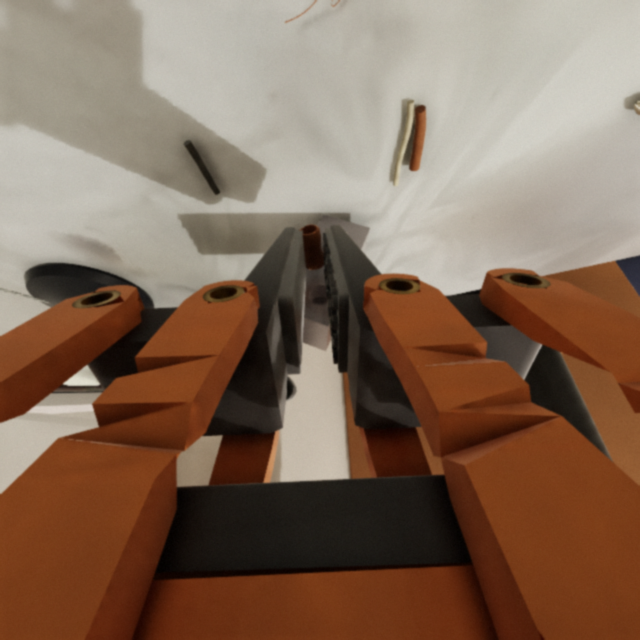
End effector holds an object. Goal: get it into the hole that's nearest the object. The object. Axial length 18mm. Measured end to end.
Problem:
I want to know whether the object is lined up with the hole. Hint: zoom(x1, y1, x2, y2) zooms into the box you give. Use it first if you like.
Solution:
zoom(270, 200, 390, 320)
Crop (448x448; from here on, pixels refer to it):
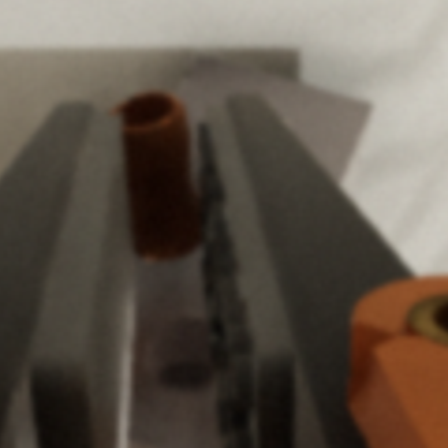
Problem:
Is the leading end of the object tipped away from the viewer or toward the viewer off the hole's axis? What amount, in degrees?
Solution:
Toward, 13 degrees
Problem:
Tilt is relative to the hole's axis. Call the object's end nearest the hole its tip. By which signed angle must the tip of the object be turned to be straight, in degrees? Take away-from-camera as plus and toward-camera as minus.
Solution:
+13°
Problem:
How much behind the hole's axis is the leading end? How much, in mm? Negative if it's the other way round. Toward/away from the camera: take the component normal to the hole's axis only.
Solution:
9
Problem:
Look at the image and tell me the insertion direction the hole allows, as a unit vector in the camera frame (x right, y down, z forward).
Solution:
[-0.01, 0.44, 0.90]
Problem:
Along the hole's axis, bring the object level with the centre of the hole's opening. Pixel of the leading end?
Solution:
(171, 291)
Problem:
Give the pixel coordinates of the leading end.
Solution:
(171, 243)
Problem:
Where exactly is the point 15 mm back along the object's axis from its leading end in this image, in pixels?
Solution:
(149, 131)
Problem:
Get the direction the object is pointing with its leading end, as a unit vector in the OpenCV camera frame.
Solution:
[0.14, 0.63, 0.76]
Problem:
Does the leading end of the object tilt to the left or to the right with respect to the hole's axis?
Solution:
Right
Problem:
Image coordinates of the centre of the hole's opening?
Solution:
(188, 353)
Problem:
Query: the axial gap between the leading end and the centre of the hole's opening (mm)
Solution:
10 mm
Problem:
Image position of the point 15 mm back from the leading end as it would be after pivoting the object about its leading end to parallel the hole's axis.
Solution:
(170, 152)
